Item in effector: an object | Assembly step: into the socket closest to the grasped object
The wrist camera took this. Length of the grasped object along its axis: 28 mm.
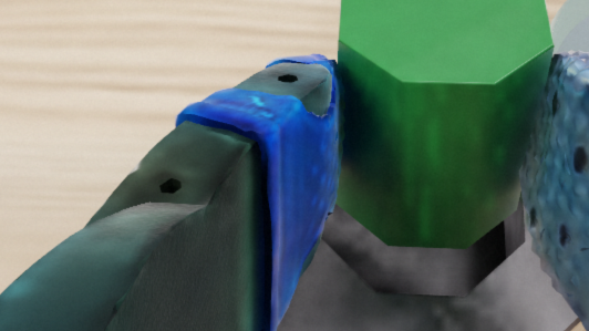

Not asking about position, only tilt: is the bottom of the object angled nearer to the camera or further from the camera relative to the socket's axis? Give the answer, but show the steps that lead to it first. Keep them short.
If it were straight, the object would be seen about 29° from end-on
It's seen about 44° from end-on
Its tail end leans 44 - 29 = 15° further from the camera, so its bottom points nearer to the camera
Answer: Nearer
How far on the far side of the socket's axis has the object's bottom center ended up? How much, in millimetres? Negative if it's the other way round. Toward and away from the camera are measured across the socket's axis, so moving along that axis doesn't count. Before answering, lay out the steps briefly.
Bottom at (424, 181), socket at (419, 199)
Gap along the axis ≈ 5.3 mm
Pushed straight in, it lands at (421, 198)
Its miss has a component of 0.6 px further from the camera
Scale that way ≈ 6.23 px/mm
Offset = 0.6 / 6.23 = 0.1 mm
Answer: 0.1
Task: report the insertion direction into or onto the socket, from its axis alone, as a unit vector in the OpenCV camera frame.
[0.04, 0.47, 0.88]
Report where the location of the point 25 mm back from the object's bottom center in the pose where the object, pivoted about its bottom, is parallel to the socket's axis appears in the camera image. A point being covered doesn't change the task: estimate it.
(442, 76)
